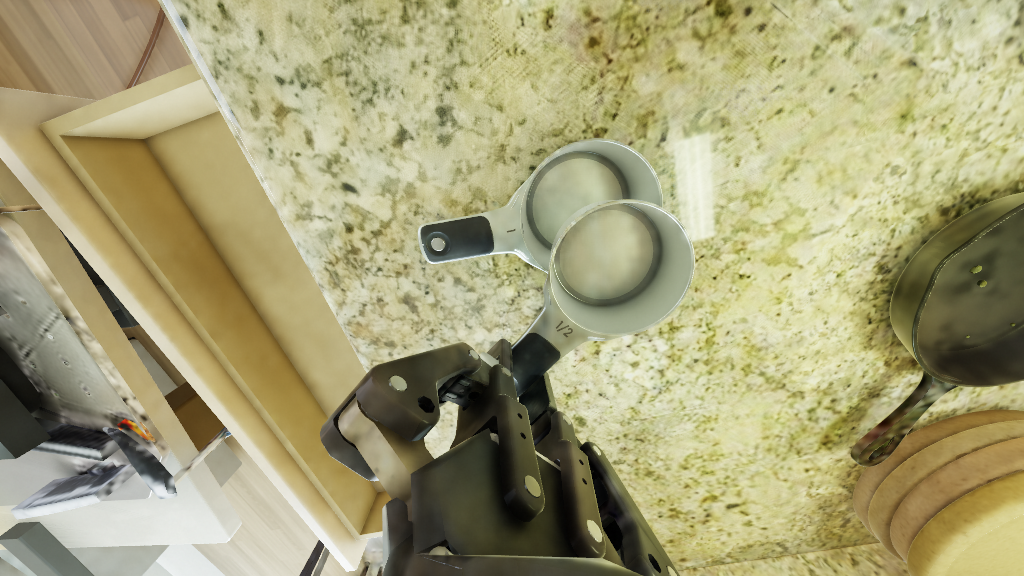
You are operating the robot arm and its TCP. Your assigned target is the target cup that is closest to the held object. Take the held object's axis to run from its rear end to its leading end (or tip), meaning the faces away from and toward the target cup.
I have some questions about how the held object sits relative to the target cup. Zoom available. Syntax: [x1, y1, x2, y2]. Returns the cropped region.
[440, 10, 810, 380]
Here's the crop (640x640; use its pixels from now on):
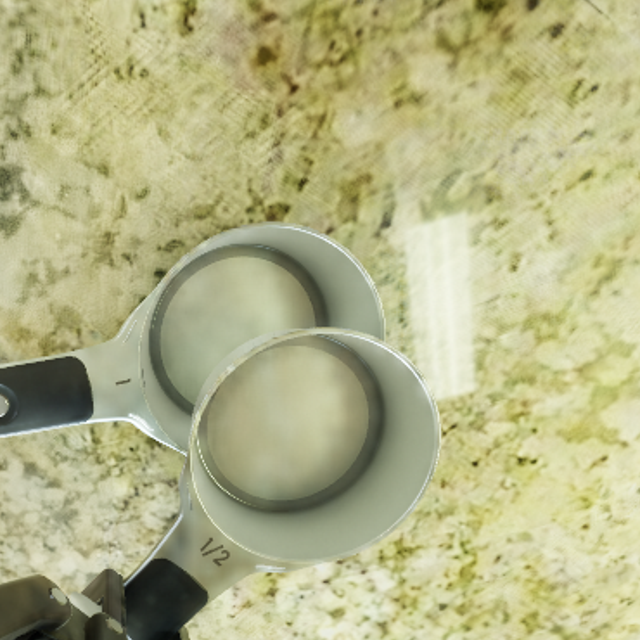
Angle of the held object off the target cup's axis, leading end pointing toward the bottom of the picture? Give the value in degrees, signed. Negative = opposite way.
+2
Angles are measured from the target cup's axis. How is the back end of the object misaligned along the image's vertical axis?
Tilted up
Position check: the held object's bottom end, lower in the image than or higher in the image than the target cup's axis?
Lower
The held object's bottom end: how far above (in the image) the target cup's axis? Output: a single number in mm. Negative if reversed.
-22
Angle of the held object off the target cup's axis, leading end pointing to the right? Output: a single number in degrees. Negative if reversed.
+2
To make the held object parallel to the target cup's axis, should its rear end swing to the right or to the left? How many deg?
2° right
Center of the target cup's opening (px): (259, 359)
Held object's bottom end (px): (286, 426)
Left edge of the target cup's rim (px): (139, 358)
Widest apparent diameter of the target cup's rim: 253 px
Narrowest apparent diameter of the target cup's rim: 230 px
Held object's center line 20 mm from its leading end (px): (300, 442)
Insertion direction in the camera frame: [0.02, -0.38, 0.92]
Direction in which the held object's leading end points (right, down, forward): [0.06, -0.34, 0.94]
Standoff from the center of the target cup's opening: 8 mm
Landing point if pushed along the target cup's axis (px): (280, 420)
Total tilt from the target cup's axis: 3°
